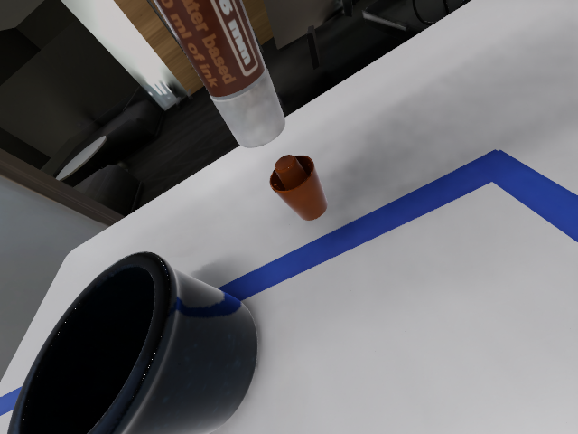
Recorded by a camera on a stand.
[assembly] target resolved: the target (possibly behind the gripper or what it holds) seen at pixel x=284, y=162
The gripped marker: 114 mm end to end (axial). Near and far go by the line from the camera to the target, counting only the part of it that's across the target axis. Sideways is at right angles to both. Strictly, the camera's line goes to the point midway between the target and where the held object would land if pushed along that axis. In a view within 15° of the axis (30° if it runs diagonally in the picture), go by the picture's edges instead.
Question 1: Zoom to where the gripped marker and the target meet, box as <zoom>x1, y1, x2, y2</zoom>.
<zoom>150, 20, 350, 220</zoom>
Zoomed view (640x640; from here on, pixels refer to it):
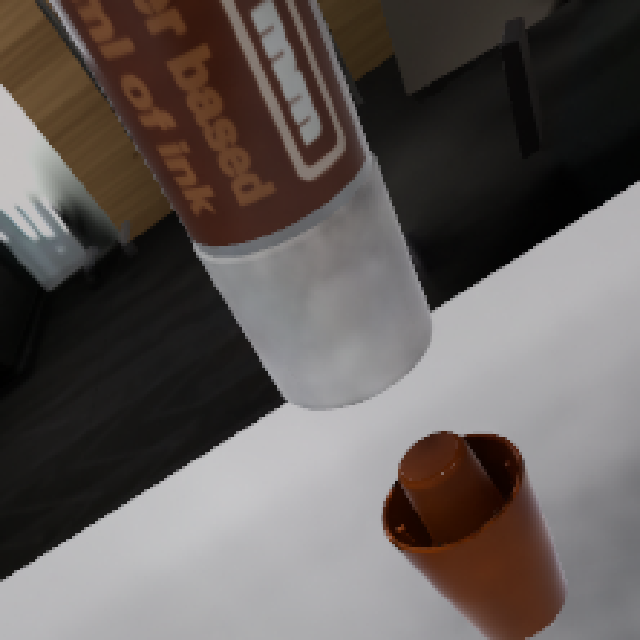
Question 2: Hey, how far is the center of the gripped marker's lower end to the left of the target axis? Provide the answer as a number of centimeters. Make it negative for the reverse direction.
0.09
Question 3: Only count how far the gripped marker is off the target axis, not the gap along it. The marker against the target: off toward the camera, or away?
away
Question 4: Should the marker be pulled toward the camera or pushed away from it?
pulled
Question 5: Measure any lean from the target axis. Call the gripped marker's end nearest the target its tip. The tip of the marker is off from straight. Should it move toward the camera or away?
toward
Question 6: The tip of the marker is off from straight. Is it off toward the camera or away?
away
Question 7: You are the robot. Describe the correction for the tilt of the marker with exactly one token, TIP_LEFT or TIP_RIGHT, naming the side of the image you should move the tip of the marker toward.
TIP_RIGHT
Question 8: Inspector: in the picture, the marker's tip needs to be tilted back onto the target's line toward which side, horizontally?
Right
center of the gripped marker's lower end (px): (354, 353)
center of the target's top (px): (428, 456)
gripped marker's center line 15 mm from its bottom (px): (287, 210)
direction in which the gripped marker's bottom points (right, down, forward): [0.30, 0.53, 0.79]
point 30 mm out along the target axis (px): (265, 192)
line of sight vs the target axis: 56 deg
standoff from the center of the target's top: 1.20 cm
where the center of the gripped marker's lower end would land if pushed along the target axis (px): (407, 436)
